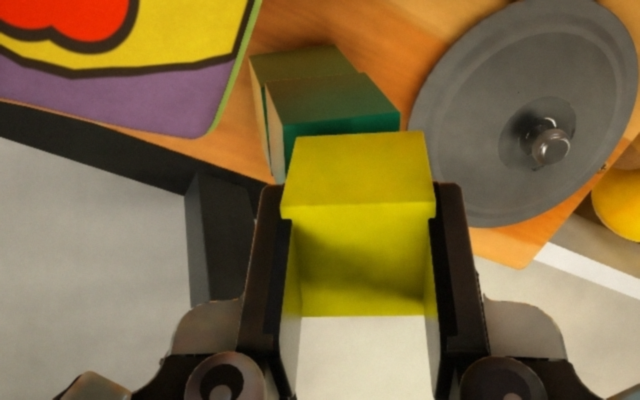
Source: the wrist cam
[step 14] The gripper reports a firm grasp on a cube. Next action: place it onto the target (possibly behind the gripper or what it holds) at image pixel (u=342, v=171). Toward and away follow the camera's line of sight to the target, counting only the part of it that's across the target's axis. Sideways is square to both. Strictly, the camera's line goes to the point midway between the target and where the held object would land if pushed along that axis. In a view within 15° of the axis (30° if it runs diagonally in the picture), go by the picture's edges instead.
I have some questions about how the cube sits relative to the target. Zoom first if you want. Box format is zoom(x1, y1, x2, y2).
zoom(230, 50, 500, 320)
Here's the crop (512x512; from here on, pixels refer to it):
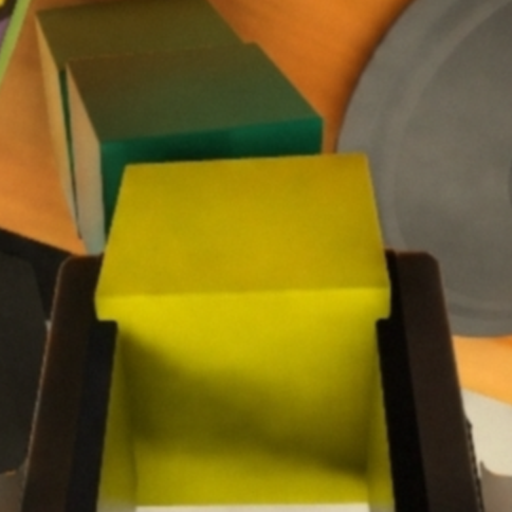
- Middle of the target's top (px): (214, 230)
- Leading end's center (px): (249, 261)
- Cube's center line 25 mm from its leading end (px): (247, 386)
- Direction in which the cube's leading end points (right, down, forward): [0.07, -0.56, 0.83]
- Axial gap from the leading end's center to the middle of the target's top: 8 mm
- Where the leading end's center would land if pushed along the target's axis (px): (232, 230)
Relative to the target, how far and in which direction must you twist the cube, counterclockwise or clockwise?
Twist it 4° clockwise.
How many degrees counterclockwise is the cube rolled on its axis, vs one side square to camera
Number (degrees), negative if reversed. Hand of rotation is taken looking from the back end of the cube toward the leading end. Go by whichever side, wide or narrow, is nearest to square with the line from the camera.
3
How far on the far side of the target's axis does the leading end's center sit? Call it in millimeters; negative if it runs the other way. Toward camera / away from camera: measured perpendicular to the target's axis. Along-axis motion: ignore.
1
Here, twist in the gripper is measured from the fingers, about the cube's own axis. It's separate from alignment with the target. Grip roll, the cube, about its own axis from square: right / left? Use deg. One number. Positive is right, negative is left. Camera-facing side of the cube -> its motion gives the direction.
-1
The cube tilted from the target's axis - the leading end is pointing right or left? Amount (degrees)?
Right, 16 degrees
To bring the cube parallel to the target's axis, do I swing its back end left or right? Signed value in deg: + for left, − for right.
-16
